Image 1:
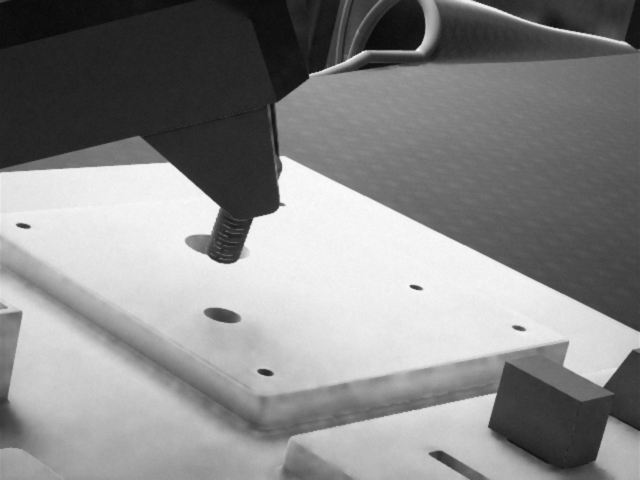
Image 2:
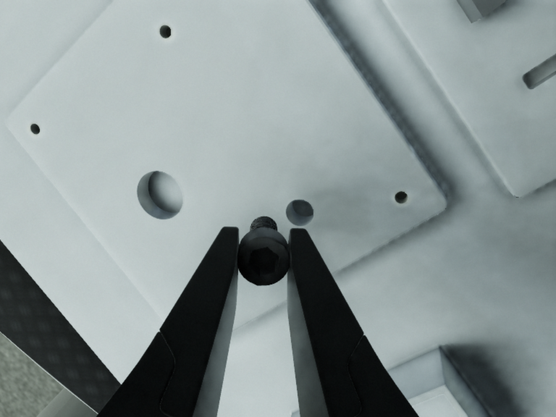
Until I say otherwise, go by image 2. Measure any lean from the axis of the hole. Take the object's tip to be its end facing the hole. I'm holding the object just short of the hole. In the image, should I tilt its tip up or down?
Up

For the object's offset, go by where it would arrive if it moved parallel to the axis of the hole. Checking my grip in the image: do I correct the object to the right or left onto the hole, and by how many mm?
Right, 9 mm

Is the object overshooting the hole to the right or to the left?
left

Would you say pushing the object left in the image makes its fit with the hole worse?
Yes

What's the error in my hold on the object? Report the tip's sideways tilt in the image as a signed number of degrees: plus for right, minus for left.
-15.4°

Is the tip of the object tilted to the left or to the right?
The tip is tilted to the left.

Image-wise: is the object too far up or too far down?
Too far down

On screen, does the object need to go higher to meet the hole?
Yes

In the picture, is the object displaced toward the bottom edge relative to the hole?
Yes
